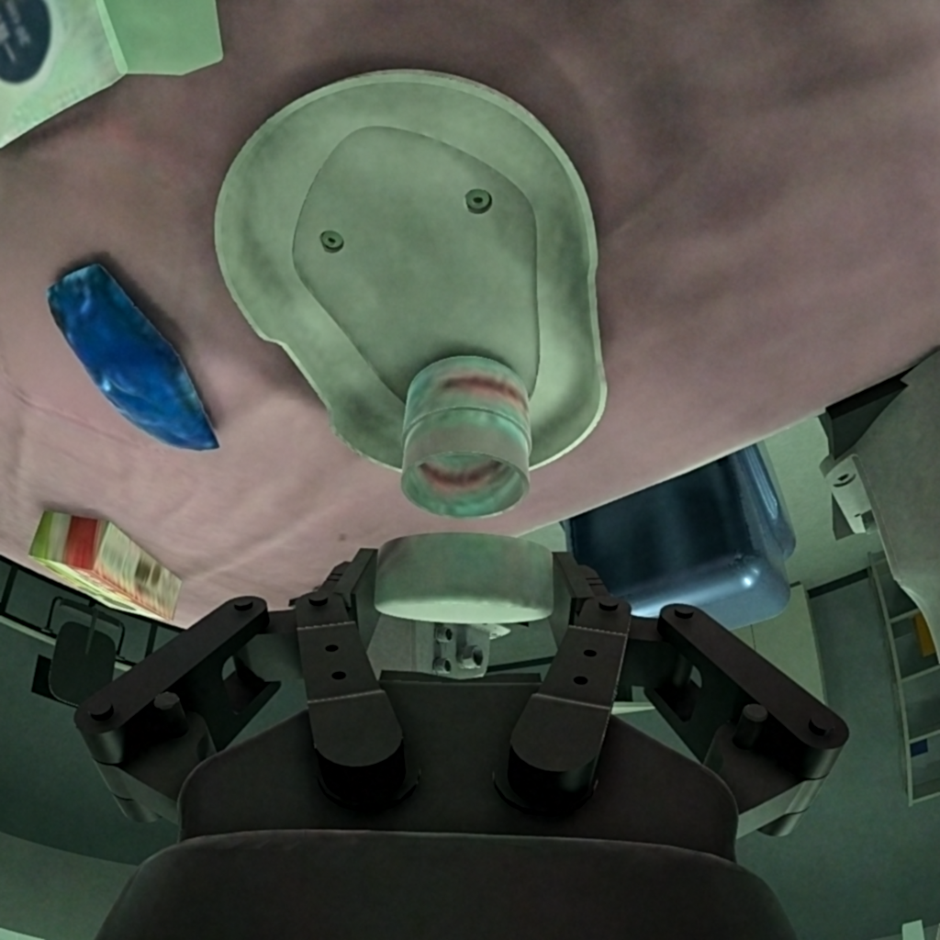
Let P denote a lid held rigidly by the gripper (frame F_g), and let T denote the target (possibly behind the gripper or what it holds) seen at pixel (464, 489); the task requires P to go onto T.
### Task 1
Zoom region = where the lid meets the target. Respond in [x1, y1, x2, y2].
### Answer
[310, 350, 580, 620]
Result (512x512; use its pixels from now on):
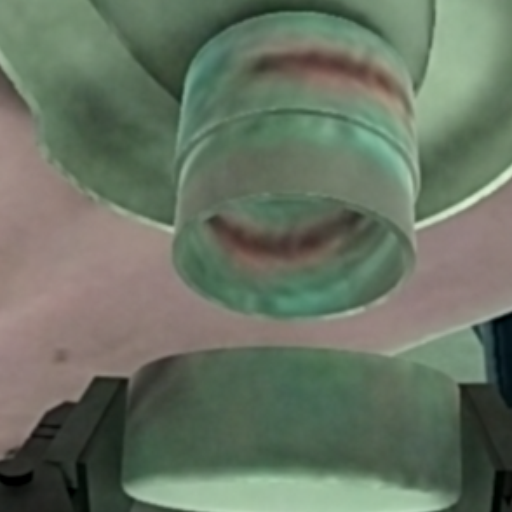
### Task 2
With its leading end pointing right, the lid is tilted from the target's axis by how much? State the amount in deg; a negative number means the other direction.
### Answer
0
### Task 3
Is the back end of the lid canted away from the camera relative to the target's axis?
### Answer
Yes
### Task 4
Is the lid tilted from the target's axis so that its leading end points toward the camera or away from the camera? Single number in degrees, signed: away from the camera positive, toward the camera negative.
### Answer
-9
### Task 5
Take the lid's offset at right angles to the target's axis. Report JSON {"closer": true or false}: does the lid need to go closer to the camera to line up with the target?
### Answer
{"closer": false}
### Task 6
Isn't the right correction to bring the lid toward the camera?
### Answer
No
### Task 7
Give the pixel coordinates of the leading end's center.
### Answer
[294, 391]
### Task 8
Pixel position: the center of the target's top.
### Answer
[293, 265]
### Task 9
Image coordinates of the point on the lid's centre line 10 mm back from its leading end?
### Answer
[292, 449]
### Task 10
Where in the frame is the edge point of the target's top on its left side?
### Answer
[170, 261]
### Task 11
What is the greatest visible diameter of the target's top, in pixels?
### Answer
243
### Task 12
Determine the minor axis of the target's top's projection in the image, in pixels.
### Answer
126
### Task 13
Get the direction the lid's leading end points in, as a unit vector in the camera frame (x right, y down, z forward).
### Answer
[0.03, -0.91, 0.41]
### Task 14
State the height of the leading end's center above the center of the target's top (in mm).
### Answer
26
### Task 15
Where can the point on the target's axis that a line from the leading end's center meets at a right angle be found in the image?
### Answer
[289, 395]
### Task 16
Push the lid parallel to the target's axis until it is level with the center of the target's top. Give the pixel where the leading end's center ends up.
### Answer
[297, 260]
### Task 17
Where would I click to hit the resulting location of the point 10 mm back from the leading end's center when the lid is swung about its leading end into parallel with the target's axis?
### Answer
[292, 447]
